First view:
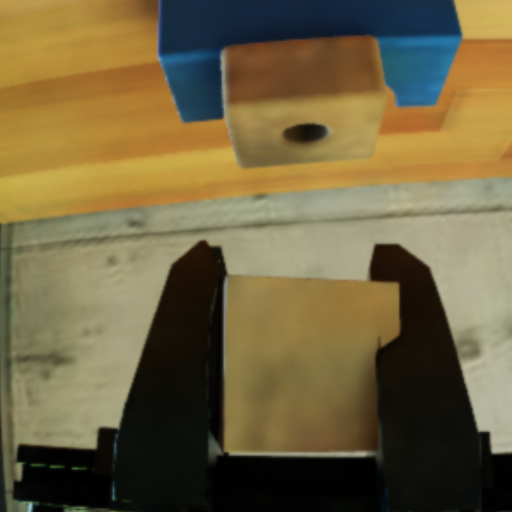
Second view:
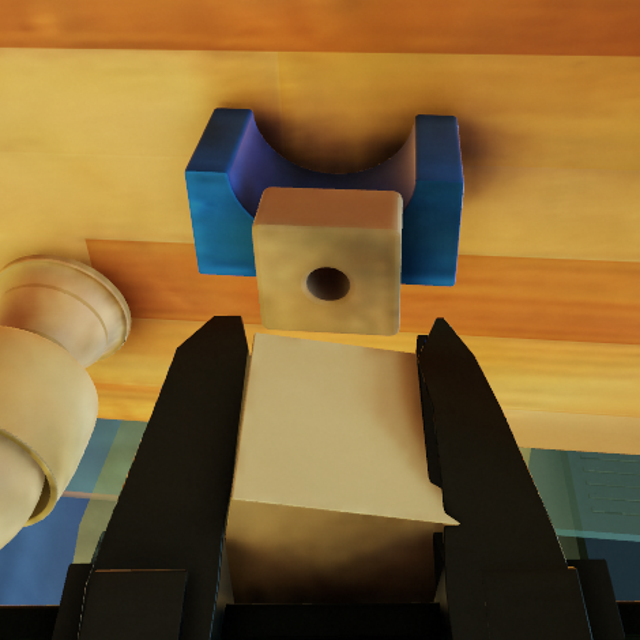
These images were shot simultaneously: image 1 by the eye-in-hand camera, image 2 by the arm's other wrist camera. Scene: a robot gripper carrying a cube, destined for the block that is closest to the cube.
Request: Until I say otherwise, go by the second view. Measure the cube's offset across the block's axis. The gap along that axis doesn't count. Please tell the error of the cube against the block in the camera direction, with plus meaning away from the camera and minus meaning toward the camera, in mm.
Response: -2 mm

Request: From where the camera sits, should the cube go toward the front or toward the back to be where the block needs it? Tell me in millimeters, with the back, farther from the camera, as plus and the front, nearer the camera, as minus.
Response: +2 mm

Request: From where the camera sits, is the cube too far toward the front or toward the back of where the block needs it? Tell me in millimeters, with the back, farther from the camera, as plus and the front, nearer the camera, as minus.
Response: -2 mm

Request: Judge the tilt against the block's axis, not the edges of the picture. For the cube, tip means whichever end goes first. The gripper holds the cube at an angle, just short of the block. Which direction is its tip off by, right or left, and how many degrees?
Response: Left, 5 degrees

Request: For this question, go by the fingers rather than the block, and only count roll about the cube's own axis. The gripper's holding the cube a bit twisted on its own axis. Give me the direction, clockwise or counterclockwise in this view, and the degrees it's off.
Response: Clockwise, 11°

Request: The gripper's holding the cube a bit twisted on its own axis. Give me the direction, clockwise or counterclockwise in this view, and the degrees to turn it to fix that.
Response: Counterclockwise, 11°

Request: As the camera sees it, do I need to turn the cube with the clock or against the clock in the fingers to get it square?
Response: against

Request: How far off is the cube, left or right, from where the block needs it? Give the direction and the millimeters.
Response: 4 mm right

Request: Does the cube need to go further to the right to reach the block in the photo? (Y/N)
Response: N

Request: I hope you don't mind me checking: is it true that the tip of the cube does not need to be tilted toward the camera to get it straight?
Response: No

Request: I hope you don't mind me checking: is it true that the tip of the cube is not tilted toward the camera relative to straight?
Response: Yes

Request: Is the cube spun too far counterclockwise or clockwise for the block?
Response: Clockwise

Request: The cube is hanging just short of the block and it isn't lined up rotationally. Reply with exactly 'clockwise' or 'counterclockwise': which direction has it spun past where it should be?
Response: clockwise
